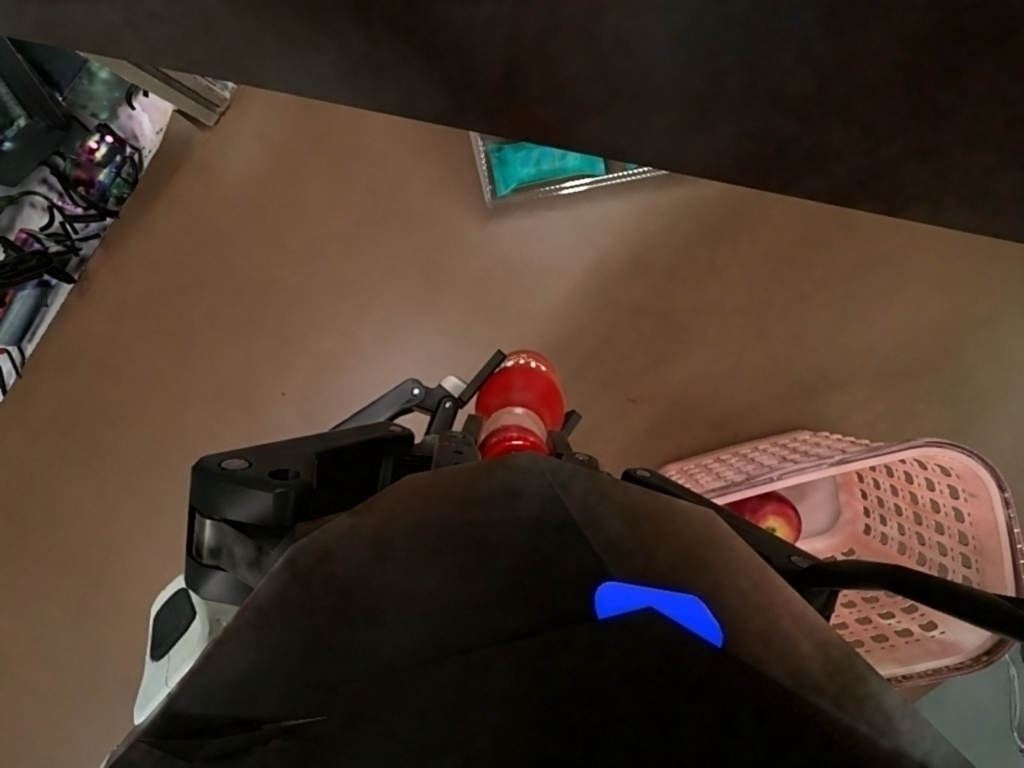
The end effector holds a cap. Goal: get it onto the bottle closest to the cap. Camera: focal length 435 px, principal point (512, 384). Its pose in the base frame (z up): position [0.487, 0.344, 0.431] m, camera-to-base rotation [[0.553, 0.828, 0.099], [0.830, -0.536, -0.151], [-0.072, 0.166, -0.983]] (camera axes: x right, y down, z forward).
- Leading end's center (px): (512, 459)
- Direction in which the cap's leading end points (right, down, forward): [-0.02, -0.14, 0.99]
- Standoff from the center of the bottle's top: 8.8 mm
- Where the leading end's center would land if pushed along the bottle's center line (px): (513, 452)
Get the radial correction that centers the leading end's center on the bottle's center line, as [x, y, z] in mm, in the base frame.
[-0.7, -0.5, 0.0]
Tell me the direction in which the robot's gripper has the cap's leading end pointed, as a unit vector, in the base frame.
[-0.02, -0.09, -1.00]
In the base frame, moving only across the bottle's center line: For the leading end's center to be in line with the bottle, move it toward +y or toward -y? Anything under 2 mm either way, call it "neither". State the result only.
neither
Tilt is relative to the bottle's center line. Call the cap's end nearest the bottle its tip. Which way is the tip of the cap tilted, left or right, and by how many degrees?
Left, 4.6 degrees
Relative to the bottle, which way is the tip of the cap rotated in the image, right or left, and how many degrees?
Left, 4.6 degrees
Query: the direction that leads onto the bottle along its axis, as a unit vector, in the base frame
[0.00, 0.00, -1.00]
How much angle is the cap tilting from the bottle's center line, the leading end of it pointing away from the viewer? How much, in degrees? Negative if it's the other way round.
2.7
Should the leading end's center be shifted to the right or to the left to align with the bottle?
Left
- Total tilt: 5.3°
